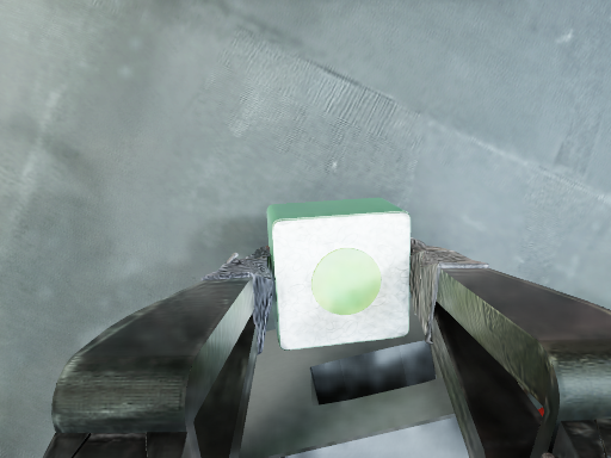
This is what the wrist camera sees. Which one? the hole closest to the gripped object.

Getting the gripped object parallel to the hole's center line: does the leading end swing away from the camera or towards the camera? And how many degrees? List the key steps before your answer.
If it were straight, the gripped object would be seen about 68° from end-on
It's seen about 64° from end-on
Its tail end leans 68 - 64 = 4° towards the camera, so its leading end points away from the camera
Answer: 4° towards
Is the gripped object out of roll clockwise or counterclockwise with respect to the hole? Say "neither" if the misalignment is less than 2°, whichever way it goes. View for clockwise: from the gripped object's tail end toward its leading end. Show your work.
Across its leading end, its midline runs from (275, 334) to (396, 321)
Matched to the hole, that would run from (275, 331) to (398, 323)
So it's rolled about 6° counterclockwise
Answer: Counterclockwise
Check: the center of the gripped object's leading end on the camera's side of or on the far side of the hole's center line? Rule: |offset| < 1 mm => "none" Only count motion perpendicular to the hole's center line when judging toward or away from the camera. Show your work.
Leading end at (337, 327), hole at (376, 370)
Gap along the axis ≈ 14.5 mm
Pushed straight in, it lands at (347, 371)
Its miss has a component of 4.8 px away from the camera
Scale that way ≈ 1.56 px/mm
Offset = 4.8 / 1.56 = 3.1 mm
Answer: Far side
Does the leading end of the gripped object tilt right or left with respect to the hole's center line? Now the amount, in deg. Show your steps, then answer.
Leading end at (337, 327)
30 mm back along its center line: (334, 231)
If it were straight, that would be at (315, 232)
The difference has a component of 18.9 px right
At about 3.47 px/mm, that's 18.9 / 3.47 = 5.4 mm
Its tail end leans asin(5.4 / 30) = 10° that way, so its leading end points left
Answer: 10° left
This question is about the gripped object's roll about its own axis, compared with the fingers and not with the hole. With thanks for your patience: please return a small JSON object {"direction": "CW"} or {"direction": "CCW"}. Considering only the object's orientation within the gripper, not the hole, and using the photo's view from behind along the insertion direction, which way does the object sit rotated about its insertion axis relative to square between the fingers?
{"direction": "CCW"}
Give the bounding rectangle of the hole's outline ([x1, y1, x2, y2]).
[308, 338, 457, 408]
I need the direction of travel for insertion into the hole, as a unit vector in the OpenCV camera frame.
[0.22, 0.96, 0.17]
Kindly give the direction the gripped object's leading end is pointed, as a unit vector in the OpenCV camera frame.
[0.04, 0.97, 0.25]
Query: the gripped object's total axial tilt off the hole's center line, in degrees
11
